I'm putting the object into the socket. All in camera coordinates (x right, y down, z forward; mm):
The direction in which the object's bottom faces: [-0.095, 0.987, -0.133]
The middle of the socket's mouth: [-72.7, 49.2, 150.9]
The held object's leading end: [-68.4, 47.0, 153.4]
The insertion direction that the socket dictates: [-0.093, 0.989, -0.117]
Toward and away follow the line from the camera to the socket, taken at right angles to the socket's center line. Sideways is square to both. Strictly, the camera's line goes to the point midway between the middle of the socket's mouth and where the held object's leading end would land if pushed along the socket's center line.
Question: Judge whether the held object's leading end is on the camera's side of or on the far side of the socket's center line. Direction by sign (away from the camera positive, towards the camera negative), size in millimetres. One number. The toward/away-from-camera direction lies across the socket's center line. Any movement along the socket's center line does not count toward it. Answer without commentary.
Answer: 0.5
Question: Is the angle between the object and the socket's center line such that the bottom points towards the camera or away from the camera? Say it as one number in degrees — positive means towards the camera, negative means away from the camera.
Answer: 1
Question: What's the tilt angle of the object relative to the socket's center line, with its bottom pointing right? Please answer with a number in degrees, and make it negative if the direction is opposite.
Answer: 0
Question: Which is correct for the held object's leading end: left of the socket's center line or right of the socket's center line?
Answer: right
